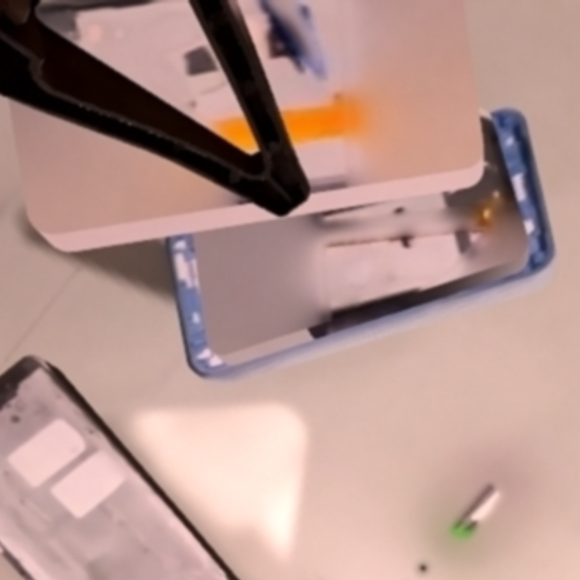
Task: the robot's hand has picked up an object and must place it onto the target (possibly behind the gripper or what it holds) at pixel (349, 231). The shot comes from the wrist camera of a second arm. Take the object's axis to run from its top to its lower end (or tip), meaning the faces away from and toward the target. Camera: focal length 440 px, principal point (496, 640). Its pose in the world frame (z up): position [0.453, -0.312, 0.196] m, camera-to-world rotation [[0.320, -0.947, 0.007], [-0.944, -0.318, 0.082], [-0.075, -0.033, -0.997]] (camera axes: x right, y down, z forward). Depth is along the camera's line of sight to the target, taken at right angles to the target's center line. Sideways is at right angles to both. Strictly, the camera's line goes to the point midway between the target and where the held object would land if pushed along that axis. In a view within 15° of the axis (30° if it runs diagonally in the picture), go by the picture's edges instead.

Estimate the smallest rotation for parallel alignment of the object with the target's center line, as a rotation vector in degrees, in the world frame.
[-6, -4, 0]
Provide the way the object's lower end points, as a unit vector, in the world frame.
[-0.07, 0.11, -0.99]
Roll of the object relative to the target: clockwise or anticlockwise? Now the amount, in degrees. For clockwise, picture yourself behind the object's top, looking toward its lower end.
Clockwise, 0.3°
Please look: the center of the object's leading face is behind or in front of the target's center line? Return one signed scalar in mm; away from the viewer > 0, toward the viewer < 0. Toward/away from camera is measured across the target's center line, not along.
+7.7
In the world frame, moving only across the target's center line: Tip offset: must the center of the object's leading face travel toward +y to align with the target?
No
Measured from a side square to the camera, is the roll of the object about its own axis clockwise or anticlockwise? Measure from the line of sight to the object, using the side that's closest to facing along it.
Clockwise
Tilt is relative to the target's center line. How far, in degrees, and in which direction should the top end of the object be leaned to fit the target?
7.3° to the left
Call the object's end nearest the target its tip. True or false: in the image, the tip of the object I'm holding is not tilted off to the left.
False
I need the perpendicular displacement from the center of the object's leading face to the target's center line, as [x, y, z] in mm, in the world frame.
[2.0, -13.5, 0.0]
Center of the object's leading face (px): (262, 111)
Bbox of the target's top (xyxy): [190, 109, 523, 353]
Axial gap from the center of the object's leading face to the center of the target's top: 41.7 mm
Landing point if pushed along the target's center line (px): (320, 228)
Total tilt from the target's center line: 7.4°
